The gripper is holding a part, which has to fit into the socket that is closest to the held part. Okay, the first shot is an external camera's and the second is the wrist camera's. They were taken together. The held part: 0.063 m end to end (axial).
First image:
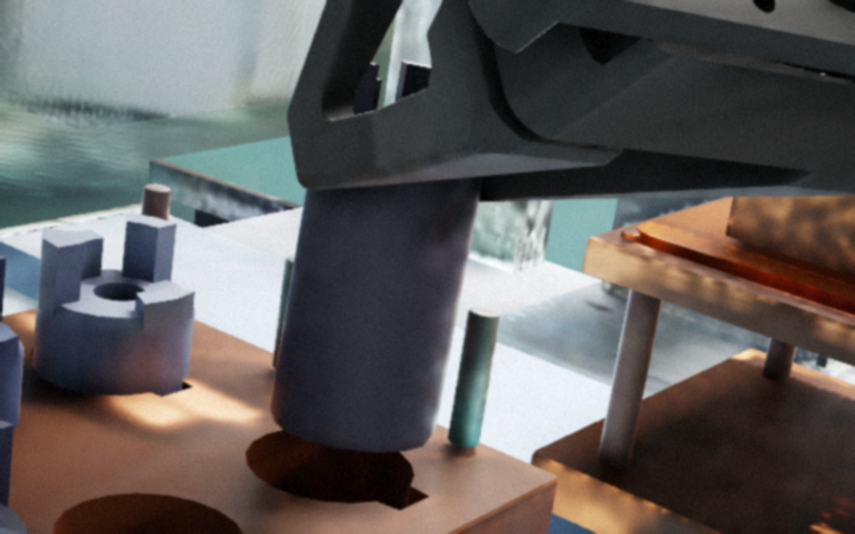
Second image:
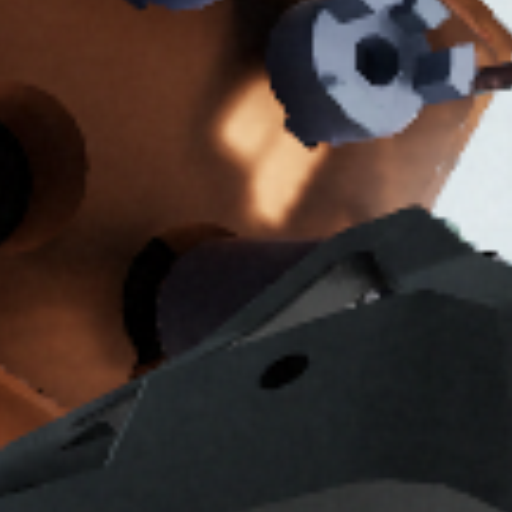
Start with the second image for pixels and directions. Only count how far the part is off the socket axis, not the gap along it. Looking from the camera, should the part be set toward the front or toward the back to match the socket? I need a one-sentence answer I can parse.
It should be set toward the front.
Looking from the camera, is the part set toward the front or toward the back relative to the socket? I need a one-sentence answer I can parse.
It is set toward the back.
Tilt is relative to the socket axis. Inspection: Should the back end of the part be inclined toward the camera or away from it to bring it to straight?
The back end should be inclined 7° toward the camera.
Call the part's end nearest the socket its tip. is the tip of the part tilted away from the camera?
no
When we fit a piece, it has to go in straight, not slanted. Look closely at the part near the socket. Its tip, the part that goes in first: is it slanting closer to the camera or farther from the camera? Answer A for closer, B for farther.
A
